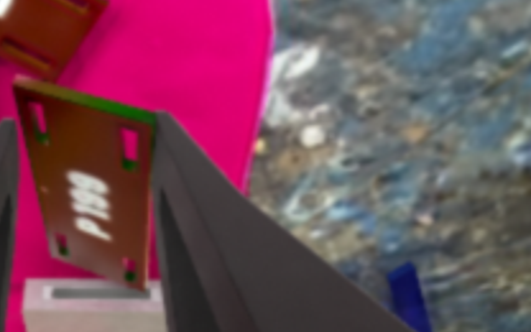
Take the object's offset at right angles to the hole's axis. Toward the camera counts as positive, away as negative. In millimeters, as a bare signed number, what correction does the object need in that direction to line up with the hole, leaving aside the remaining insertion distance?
2.1

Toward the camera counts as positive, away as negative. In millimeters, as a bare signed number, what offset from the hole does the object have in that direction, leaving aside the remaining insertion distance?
-2.1

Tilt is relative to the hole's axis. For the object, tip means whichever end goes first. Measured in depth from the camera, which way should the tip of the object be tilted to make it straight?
Toward the camera

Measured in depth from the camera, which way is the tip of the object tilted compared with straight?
Away from the camera

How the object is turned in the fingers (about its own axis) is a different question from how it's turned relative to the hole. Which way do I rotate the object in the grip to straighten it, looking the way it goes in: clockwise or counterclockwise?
counterclockwise

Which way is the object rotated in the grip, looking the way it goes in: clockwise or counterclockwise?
clockwise

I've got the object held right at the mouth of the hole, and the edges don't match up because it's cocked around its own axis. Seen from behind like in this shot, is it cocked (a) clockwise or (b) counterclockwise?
a

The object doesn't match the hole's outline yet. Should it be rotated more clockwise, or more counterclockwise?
It should be rotated more counterclockwise.

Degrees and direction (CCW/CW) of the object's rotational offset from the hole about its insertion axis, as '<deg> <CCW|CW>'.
20 CW
